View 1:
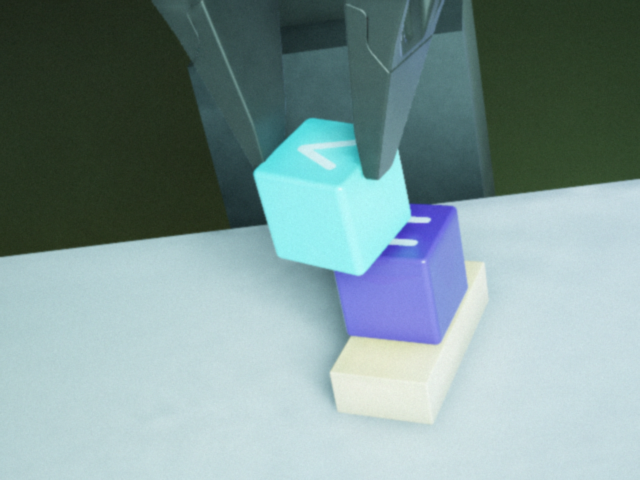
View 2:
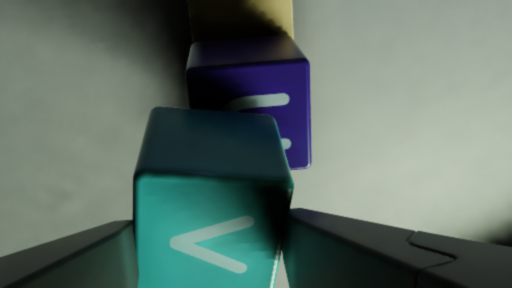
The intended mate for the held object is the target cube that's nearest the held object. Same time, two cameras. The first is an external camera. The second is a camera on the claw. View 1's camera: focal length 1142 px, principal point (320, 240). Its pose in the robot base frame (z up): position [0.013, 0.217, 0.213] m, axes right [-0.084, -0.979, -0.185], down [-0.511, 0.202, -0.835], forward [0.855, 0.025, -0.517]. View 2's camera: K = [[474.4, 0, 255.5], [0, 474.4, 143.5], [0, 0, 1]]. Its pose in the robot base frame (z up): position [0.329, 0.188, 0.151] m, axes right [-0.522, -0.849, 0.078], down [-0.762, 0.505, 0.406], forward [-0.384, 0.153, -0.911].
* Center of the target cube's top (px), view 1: (393, 228)
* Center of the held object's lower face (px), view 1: (344, 237)
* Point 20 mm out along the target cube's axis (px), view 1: (382, 167)
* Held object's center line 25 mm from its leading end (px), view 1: (326, 163)
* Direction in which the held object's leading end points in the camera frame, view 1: [0.21, 0.79, 0.58]
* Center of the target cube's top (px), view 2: (251, 122)
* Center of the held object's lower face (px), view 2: (209, 162)
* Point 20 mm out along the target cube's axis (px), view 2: (258, 158)
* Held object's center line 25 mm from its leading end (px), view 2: (209, 226)
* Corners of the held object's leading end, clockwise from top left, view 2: (150, 103), (276, 113), (260, 213), (147, 208)
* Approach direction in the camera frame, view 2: [-0.08, -0.41, 0.91]
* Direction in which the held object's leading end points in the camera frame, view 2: [-0.09, -0.47, 0.88]
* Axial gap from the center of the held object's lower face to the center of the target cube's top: 0.19 cm
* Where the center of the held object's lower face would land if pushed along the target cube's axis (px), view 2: (209, 159)
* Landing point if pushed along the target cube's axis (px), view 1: (346, 243)

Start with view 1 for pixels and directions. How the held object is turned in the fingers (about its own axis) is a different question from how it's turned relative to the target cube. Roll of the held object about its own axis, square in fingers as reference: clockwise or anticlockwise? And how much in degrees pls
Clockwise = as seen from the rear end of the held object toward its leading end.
Clockwise, 8°

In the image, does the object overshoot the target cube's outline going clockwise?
Yes.

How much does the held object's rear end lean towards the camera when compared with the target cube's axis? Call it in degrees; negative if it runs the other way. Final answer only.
4

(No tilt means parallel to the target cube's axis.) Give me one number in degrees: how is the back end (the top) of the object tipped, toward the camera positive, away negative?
+4°

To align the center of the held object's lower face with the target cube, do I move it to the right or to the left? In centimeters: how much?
Right, 1.40 cm

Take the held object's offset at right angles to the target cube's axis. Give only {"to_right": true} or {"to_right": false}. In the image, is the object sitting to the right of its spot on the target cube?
{"to_right": false}

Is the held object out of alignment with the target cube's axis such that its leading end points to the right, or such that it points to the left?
Right

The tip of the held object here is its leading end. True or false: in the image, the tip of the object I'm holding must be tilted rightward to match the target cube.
False

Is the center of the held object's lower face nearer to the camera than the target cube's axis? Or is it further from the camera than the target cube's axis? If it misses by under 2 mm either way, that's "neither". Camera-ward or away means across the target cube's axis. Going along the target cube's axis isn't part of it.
Nearer

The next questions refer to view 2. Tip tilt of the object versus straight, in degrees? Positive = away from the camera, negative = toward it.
-4°

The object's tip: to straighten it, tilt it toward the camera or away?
Away, by 4°.
